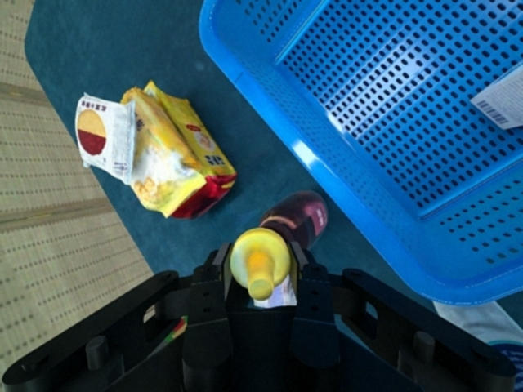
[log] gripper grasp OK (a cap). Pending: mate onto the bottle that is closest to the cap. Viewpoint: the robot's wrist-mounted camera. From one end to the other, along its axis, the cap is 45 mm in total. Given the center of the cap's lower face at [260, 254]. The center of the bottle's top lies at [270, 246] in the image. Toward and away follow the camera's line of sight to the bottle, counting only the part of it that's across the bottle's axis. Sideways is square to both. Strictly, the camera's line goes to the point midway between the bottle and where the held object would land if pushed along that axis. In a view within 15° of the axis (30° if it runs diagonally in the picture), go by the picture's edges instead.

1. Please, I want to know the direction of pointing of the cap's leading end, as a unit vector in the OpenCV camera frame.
[-0.01, -0.14, 0.99]
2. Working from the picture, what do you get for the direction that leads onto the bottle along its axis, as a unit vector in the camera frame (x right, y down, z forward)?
[0.42, -0.14, 0.90]
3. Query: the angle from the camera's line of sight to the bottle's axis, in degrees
31.0°
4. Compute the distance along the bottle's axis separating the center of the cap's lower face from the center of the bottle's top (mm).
17.6 mm
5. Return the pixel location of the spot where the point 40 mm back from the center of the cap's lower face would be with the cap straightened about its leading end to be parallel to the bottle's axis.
[229, 282]
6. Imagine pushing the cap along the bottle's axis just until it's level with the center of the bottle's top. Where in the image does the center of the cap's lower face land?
[269, 246]
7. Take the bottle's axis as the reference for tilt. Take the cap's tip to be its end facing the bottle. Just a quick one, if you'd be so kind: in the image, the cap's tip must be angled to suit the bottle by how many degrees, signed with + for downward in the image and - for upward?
+17.8°
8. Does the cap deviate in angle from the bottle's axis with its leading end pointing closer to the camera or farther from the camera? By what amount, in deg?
farther, 18.7°
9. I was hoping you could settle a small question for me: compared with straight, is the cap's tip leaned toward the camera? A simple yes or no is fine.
No
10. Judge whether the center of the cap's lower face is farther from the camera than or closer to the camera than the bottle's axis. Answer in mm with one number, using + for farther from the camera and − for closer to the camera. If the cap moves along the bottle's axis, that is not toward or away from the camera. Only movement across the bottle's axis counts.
0.3
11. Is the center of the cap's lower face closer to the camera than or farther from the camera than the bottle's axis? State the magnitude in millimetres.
farther, 0.3 mm
